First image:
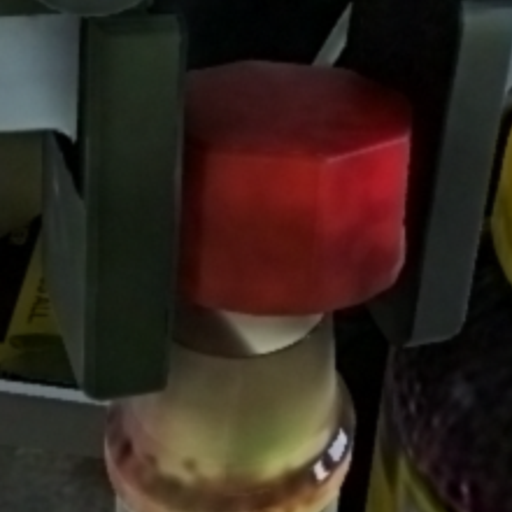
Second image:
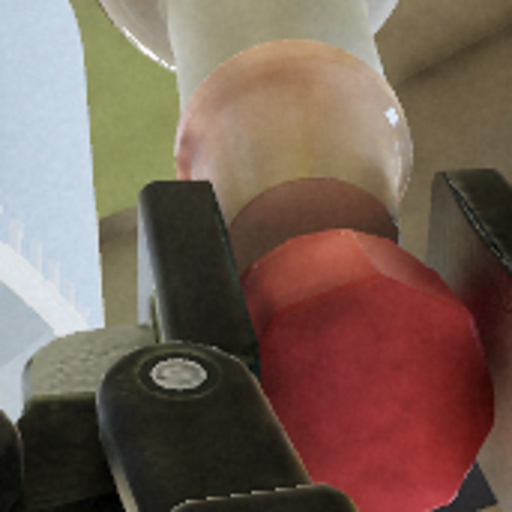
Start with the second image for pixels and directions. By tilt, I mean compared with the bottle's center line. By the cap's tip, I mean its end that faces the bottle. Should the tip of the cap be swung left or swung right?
It should be swung right.
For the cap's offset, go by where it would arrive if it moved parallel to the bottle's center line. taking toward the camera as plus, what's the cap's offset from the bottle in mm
-5 mm
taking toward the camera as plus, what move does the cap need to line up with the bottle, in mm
+5 mm
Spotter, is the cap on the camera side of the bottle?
No
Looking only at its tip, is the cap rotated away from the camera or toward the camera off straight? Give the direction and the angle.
Away from the camera, 13°
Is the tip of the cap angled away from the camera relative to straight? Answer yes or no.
yes
